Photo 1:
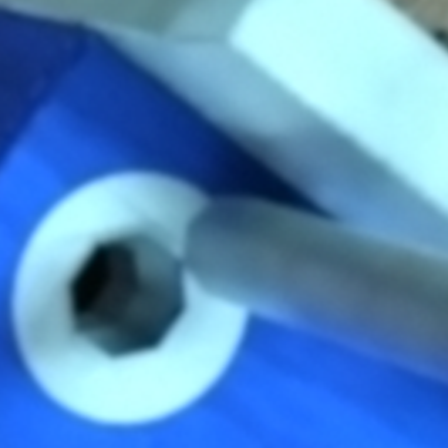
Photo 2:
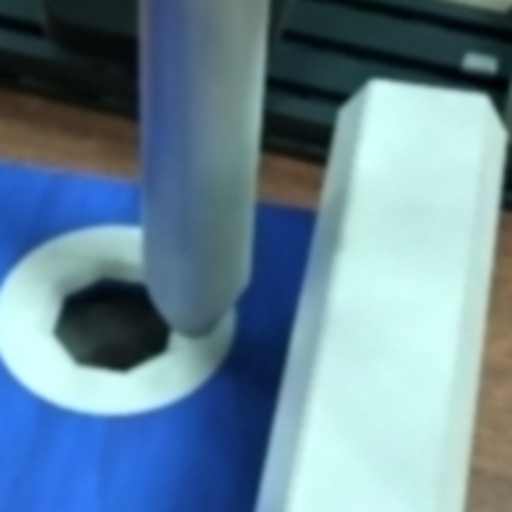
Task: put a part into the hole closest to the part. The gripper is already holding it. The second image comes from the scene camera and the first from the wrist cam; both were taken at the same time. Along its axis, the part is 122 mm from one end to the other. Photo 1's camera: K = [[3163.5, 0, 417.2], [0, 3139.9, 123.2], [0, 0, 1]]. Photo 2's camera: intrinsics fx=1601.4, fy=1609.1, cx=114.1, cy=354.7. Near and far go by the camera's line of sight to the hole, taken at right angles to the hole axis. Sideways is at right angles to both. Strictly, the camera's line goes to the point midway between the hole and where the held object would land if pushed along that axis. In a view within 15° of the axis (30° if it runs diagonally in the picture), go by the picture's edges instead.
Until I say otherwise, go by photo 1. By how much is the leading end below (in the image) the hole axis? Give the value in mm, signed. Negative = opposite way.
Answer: -5.7
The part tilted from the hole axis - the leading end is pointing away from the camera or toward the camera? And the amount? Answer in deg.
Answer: 2 deg away
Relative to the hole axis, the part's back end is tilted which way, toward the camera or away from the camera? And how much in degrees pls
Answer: 2 deg toward
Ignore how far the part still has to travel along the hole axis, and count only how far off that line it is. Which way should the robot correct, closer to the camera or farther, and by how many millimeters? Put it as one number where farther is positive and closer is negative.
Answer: -2.6 mm
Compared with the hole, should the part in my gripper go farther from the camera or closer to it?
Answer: It should go closer to the camera.
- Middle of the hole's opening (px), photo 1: [133, 297]
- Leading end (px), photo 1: [203, 238]
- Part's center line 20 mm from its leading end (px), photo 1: [319, 275]
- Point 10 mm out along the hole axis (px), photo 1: [190, 320]
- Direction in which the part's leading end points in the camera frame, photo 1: [-0.44, -0.09, 0.89]
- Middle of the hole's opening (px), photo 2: [114, 315]
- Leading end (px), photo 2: [193, 324]
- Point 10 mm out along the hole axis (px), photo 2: [111, 223]
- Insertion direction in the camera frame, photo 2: [0.02, 0.62, 0.79]
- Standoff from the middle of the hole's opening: 1.9 mm
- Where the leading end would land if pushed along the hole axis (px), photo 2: [193, 340]
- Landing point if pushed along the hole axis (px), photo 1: [193, 234]
